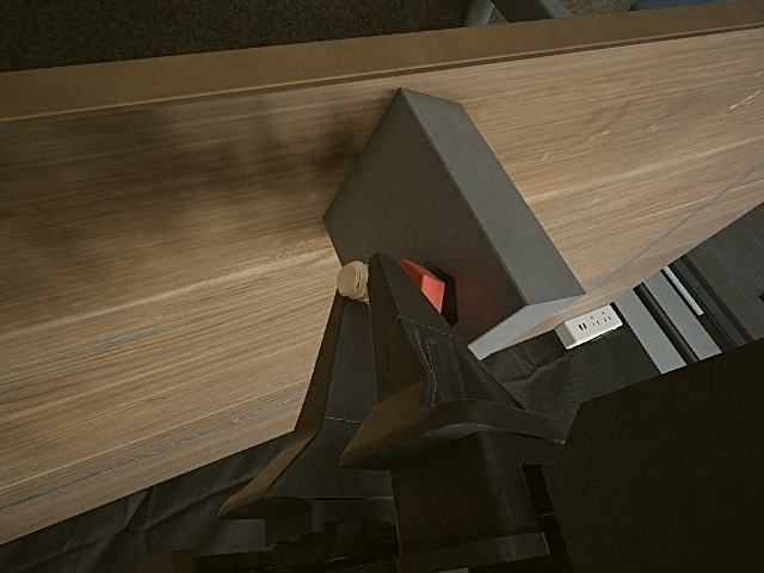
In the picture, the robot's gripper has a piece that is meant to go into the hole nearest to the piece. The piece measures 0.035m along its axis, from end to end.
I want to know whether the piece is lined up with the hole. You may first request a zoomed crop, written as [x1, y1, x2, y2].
[290, 210, 480, 400]
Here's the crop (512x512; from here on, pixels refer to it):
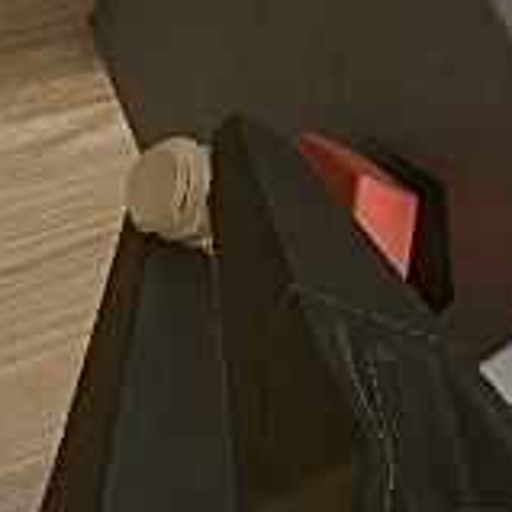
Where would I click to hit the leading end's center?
(345, 247)
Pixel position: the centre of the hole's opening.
(378, 243)
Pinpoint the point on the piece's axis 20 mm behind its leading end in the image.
(243, 212)
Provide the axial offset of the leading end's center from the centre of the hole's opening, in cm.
0.64
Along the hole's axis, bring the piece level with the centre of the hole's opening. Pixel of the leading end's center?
(378, 243)
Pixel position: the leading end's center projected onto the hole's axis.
(345, 248)
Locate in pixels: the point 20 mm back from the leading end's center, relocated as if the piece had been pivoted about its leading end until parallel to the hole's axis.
(231, 264)
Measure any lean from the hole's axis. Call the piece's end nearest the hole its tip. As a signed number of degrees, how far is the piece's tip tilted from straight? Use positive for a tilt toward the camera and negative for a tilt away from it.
-8°
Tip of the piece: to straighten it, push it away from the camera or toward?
Toward
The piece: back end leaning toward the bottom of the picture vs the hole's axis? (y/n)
no
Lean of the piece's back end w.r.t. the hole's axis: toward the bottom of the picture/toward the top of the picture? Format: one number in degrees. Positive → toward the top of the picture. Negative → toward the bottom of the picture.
+19
